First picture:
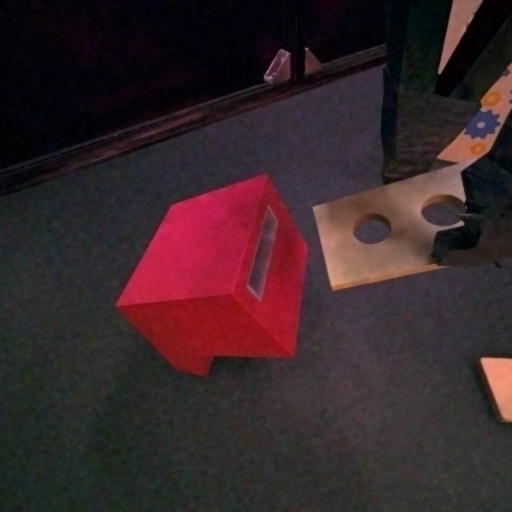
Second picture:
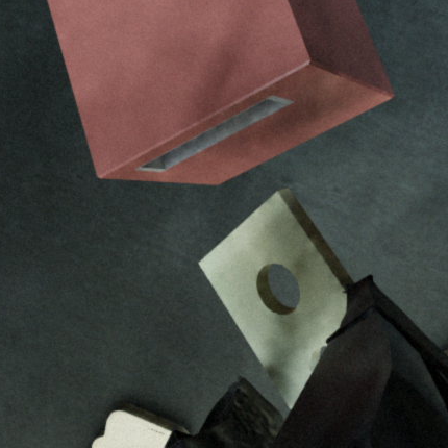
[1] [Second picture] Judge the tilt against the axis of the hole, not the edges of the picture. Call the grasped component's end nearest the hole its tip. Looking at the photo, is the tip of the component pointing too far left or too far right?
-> It's pointing too far left.
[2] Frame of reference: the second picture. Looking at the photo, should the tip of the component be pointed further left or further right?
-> It should be pointed further right.
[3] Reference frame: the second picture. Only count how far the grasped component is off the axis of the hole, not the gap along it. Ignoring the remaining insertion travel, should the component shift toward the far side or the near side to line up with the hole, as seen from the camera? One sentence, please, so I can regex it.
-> It should shift toward the near side.
